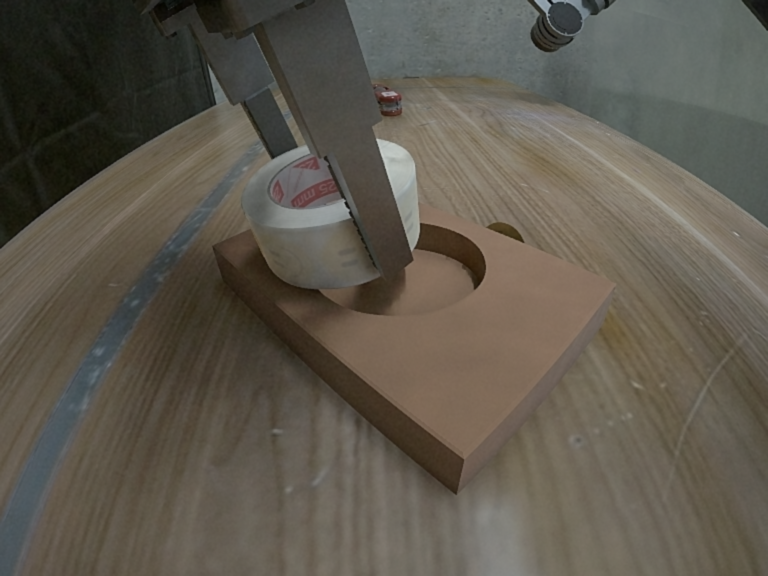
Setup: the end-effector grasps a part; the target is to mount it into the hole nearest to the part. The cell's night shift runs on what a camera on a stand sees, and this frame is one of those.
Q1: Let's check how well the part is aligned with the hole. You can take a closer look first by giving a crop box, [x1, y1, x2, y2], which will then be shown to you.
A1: [150, 0, 620, 470]
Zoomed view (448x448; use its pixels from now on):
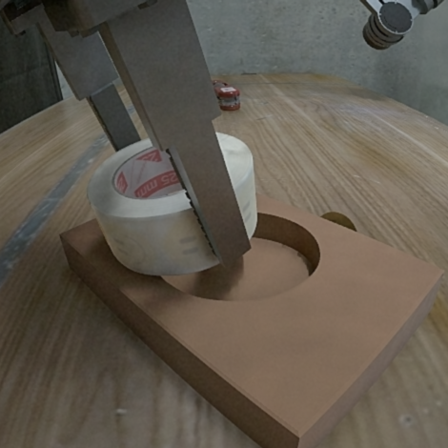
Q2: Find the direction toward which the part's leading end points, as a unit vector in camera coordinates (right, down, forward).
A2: [0.13, 0.68, 0.72]
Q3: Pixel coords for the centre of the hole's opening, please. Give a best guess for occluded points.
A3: (236, 247)
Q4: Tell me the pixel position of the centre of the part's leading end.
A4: (181, 223)
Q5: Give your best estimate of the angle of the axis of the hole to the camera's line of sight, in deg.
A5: 58.3 degrees
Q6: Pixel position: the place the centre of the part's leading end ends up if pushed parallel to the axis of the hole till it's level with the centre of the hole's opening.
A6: (183, 238)
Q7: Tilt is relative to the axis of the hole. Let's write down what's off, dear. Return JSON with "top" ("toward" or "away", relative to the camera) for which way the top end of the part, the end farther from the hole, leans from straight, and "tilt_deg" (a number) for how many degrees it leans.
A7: {"top": "toward", "tilt_deg": 10.8}
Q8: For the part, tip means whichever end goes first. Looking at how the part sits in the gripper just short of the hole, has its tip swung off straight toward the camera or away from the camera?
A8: Its tip has swung 10.8° away from the camera.
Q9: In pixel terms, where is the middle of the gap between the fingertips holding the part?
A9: (183, 210)
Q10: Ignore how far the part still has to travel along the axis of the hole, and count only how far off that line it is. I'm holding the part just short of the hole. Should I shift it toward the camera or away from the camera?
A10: I should shift it toward the camera.
